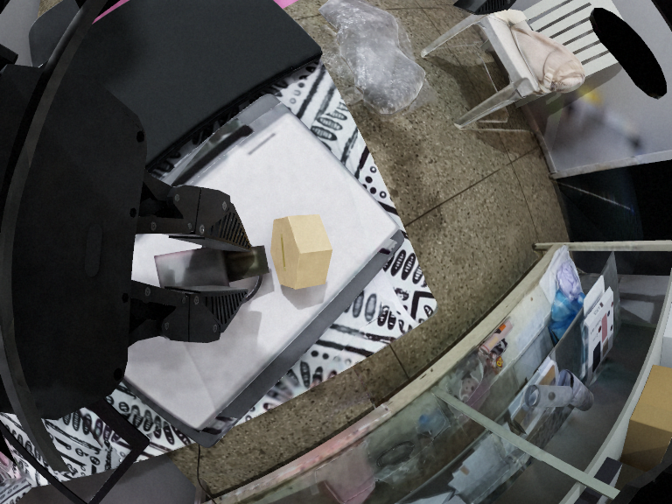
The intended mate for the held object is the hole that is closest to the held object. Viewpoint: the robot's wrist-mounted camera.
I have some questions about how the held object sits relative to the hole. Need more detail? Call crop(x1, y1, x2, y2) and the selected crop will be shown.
crop(150, 190, 310, 350)
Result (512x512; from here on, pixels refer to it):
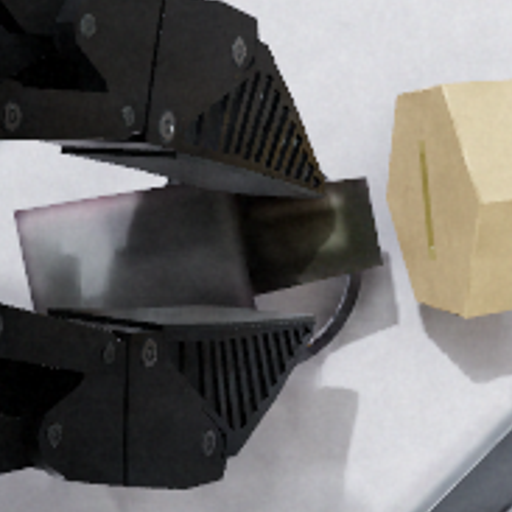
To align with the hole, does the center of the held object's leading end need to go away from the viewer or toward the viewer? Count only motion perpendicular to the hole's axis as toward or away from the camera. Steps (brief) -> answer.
Leading end at (375, 220), hole at (426, 200)
Gap along the axis ≈ 12.2 mm
Pushed straight in, it lands at (420, 214)
Its miss has a component of 7.8 px away from the viewer
Scale that way ≈ 1.43 px/mm
Offset = 7.8 / 1.43 = 5.5 mm
Final answer: Toward
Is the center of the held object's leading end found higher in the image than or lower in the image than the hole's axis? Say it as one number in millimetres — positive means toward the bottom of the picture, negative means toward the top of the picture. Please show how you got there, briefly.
Leading end at (375, 220), hole at (426, 200)
Gap along the axis ≈ 12.2 mm
Pushed straight in, it lands at (420, 214)
Its miss has a component of 13.5 px toward the bottom of the picture
Scale that way ≈ 4.01 px/mm
Offset = 13.5 / 4.01 = 3.4 mm
Final answer: 3.4
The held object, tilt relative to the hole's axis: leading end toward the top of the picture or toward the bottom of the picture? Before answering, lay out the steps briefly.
Leading end at (375, 220)
50 mm back along its center line: (181, 258)
If it were straight, that would be at (175, 245)
The difference has a component of 13.4 px toward the bottom of the picture
At about 4.4 px/mm, that's 13.4 / 4.4 = 3.0 mm
Its tail end leans asin(3.0 / 50) = 3° that way, so its leading end points toward the top of the picture
Final answer: Up
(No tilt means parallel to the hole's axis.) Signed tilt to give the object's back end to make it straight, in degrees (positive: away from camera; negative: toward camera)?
+7°
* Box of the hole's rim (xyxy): [419, 152, 434, 248]
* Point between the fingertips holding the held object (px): (264, 252)
